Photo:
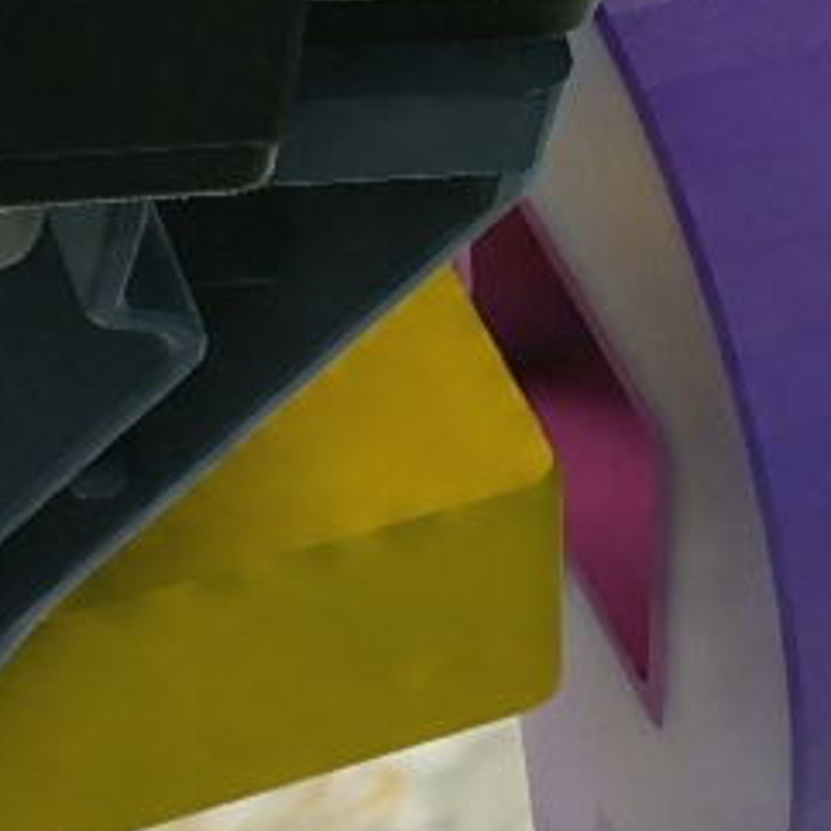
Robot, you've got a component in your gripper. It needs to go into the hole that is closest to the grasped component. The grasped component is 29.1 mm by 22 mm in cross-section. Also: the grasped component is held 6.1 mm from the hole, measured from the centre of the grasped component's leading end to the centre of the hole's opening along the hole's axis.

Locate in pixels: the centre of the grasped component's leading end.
(489, 437)

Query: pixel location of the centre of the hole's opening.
(556, 404)

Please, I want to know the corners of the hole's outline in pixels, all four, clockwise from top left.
(462, 108), (653, 440), (647, 693), (476, 374)

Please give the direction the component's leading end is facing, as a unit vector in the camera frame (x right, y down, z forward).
[0.90, -0.29, 0.32]

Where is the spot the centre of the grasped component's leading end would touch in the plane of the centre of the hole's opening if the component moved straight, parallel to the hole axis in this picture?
(577, 412)

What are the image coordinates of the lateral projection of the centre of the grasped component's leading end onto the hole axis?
(470, 428)

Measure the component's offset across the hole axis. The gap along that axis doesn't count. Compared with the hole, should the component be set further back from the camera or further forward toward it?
Further back

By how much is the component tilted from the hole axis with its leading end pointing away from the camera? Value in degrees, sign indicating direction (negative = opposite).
+0.6

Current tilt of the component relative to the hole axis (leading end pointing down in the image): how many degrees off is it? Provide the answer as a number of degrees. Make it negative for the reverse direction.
+0.9
